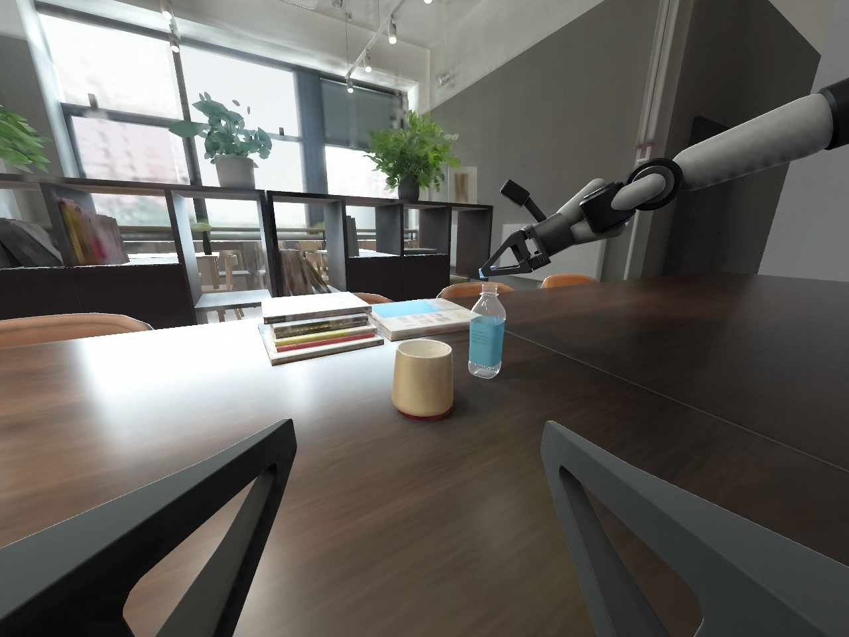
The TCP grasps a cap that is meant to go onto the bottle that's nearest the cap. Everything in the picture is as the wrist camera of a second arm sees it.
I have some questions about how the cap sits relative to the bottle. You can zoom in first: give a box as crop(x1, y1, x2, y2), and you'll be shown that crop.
crop(460, 240, 560, 340)
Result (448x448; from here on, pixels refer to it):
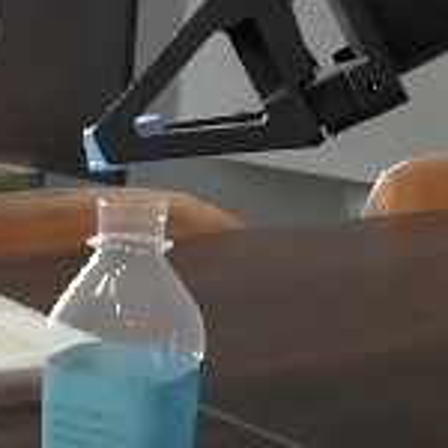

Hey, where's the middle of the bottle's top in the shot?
x=132, y=200

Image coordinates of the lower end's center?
x=129, y=162

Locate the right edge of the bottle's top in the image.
x=168, y=202

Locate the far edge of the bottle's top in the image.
x=133, y=195

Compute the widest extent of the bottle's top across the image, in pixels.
71

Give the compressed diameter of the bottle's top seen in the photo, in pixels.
11

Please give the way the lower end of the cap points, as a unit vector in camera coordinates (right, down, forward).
[0.21, 0.96, 0.20]

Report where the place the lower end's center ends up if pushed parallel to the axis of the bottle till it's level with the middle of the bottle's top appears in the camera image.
x=127, y=198

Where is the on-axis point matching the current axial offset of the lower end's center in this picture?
x=135, y=165

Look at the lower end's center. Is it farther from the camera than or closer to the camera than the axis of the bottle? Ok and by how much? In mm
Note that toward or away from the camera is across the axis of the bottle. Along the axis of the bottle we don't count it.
Can't tell exactly from this view: probably between 2.0 mm farther and 32.0 mm farther. A closer look or another angle would help.

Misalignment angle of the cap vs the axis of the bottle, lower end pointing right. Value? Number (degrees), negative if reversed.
12.9

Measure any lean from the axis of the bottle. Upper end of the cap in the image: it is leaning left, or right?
left
